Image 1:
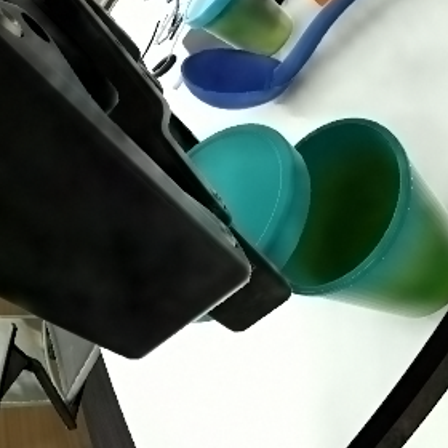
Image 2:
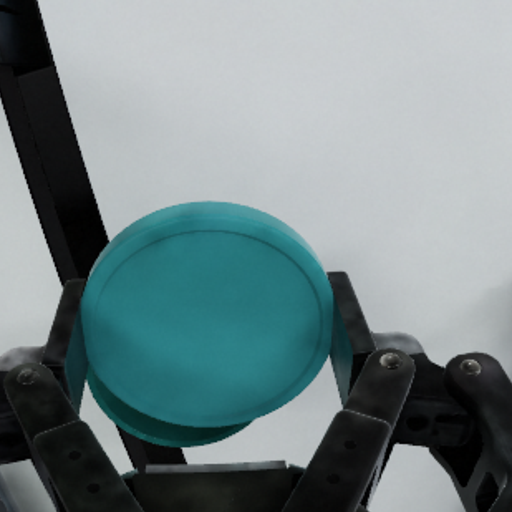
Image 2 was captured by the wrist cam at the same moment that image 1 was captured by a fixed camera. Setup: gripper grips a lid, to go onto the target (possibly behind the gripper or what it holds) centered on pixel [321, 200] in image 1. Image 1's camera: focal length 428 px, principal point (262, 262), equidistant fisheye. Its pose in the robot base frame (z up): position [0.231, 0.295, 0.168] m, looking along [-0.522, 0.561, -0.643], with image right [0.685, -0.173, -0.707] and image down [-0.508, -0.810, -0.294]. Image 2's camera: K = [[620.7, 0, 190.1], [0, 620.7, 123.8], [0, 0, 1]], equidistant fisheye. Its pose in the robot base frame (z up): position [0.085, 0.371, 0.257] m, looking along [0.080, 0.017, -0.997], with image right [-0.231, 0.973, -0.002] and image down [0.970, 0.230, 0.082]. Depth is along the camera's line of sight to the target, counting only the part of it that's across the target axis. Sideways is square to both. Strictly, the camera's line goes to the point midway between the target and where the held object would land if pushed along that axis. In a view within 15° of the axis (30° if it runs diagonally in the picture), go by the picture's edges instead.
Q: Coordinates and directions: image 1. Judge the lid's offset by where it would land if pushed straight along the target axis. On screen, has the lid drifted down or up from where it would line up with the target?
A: Down

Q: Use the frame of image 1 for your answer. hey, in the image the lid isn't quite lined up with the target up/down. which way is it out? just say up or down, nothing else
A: down

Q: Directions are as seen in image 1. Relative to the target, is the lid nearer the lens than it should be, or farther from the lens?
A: Farther

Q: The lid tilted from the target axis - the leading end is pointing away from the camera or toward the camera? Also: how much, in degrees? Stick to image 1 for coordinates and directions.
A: 4.2 degrees away

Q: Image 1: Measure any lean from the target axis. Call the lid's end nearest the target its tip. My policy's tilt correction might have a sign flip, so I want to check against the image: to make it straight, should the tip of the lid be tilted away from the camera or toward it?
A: The tip should be tilted toward the camera.

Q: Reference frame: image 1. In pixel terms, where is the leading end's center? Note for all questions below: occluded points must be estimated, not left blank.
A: (220, 223)

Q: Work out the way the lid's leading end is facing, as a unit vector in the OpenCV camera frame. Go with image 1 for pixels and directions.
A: [0.58, 0.40, 0.71]

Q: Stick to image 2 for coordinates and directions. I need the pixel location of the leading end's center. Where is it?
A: (207, 315)

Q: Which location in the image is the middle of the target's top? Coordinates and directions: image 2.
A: (181, 368)

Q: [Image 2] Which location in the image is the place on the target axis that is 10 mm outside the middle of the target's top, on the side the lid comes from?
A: (181, 382)

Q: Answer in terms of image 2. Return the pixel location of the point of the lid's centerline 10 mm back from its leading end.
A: (208, 334)

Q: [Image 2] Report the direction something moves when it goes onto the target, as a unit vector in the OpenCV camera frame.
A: [0.00, -0.08, 1.00]

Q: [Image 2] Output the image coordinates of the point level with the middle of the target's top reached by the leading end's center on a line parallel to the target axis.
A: (206, 291)

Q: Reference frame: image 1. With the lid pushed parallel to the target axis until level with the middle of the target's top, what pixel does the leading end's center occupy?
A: (262, 242)

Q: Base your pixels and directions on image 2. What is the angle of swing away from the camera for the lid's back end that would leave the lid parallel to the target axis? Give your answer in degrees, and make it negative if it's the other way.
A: -10.0

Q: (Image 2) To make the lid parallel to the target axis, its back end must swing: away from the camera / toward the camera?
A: toward
